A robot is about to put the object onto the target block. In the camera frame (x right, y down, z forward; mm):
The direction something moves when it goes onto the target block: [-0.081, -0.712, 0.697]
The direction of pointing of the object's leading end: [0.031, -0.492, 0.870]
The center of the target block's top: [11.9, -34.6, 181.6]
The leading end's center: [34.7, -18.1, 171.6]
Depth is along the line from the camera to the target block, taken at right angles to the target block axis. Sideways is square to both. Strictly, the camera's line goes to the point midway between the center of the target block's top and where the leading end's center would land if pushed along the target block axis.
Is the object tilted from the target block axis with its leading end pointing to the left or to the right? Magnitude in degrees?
right, 1°
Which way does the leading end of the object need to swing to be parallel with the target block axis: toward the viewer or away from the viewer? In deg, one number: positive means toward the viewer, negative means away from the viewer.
17
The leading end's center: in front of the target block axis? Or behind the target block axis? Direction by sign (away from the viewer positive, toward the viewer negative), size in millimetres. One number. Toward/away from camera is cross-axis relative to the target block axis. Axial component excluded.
10.7
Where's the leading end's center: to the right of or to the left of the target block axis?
right
